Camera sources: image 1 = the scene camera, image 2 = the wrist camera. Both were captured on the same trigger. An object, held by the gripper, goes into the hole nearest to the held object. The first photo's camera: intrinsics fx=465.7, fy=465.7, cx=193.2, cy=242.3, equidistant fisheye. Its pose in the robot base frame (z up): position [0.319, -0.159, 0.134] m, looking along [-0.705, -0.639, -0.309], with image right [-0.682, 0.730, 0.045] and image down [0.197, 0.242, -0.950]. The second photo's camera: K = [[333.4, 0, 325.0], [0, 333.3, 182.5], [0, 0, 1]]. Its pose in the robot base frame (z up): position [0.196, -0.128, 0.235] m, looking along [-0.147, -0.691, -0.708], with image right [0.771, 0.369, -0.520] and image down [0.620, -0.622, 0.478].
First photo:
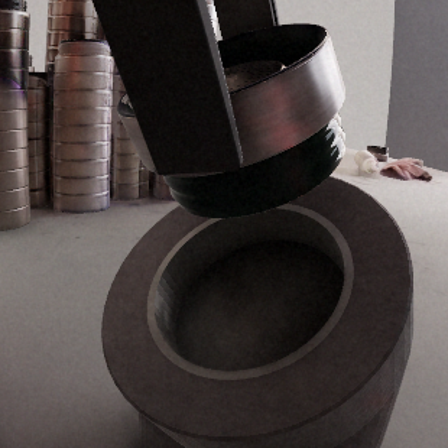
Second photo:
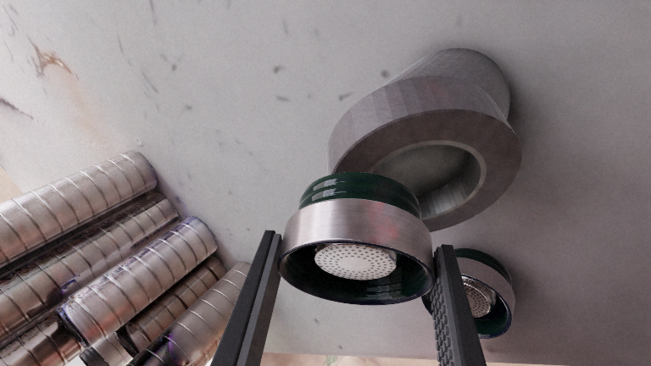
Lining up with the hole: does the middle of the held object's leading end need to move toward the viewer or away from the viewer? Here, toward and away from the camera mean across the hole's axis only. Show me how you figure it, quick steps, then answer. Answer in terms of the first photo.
The first photo: leading end at (258, 164), hole at (244, 280)
The second photo: leading end at (358, 208), hole at (422, 186)
Let g be the gap along the axis, d the offset away from the first photo's camera, and s the offset to the right in the first photo
s ≈ 18.4 mm
In the first photo it looks 32.2 mm out along the axis: 0.66 g + 0.75 d - 0.07 s = 32.2
In the second photo it looks -32.9 mm across the axis (right is positive): -1.0 d - 0.08 s = -32.9
Solving: g = 15.0 mm, d = 31.4 mm
Answer: toward

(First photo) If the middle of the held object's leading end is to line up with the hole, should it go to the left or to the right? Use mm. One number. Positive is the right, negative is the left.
-18.4

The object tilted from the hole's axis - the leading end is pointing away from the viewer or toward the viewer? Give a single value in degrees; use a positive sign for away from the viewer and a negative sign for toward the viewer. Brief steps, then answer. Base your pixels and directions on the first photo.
If it were straight, the object would be seen about 53° from end-on
It's seen about 63° from end-on
Its rear end leans 63 - 53 = 10° away from the viewer, so its leading end points toward the viewer
Answer: -10
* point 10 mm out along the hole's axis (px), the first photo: (234, 260)
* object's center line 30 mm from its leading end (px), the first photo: (227, 83)
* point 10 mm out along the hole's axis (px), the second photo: (426, 200)
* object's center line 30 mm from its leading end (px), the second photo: (354, 264)
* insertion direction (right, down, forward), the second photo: [-0.04, -0.75, 0.66]
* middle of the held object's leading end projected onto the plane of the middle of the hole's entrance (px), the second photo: (355, 186)
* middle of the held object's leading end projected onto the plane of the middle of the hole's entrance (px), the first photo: (270, 196)

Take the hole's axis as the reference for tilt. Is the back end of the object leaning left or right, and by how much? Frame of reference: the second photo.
Left, 10°

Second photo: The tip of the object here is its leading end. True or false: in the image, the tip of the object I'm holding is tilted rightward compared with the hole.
True

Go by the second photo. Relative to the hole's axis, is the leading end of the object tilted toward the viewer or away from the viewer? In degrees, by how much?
toward, 1 deg
